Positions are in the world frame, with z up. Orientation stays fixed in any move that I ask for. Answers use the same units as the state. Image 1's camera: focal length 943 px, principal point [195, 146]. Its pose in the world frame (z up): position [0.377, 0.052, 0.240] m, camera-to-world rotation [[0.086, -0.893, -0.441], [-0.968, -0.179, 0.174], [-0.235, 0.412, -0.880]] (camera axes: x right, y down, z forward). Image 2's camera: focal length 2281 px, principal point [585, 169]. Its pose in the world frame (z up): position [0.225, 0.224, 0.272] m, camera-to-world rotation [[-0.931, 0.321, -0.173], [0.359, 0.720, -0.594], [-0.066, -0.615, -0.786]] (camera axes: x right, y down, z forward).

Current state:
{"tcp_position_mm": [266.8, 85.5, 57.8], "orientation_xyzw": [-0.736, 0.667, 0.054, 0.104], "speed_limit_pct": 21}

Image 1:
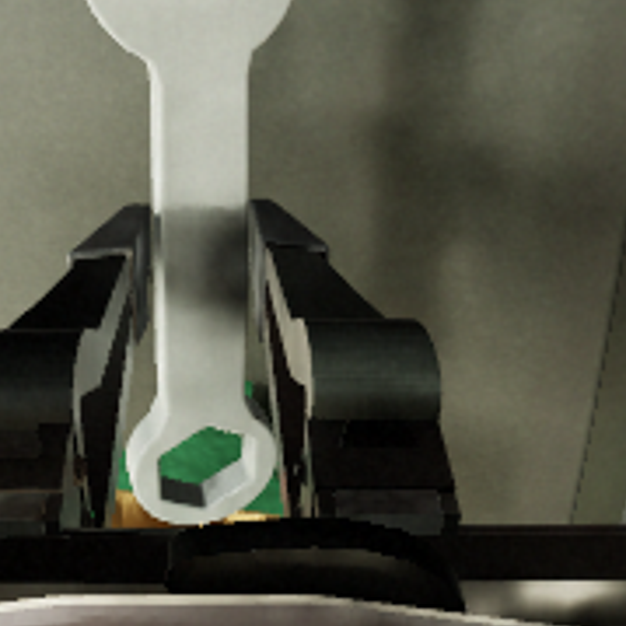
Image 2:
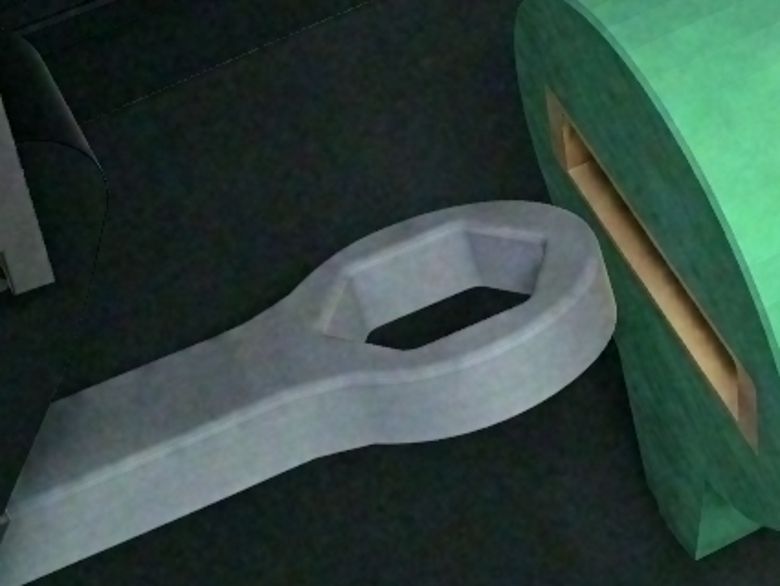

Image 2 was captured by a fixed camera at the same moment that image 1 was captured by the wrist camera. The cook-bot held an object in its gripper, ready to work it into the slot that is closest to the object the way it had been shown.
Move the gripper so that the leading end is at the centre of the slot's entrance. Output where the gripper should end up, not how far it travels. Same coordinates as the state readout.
[262.0, 89.7, 58.2]
